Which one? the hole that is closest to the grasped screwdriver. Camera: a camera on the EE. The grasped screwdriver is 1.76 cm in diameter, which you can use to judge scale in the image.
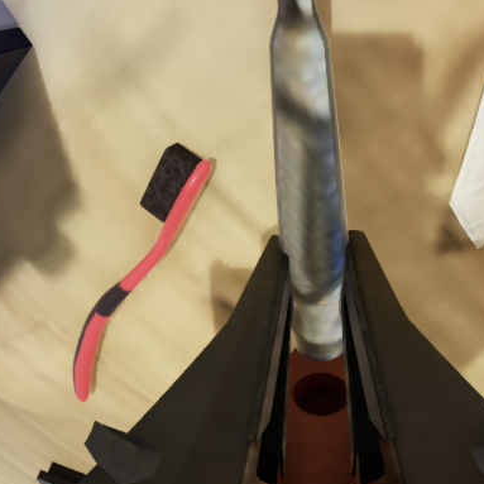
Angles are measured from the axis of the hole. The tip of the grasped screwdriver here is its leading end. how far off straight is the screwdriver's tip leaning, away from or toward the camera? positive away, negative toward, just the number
+12°
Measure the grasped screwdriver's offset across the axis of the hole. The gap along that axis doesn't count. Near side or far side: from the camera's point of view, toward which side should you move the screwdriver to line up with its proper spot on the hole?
Near side
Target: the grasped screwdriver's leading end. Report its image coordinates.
[321, 338]
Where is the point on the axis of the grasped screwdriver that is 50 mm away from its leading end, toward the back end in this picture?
[312, 228]
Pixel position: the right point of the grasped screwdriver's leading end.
[348, 338]
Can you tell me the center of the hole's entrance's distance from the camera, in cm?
15.5 cm
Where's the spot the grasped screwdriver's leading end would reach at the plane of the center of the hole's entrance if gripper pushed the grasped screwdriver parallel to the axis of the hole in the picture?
[319, 386]
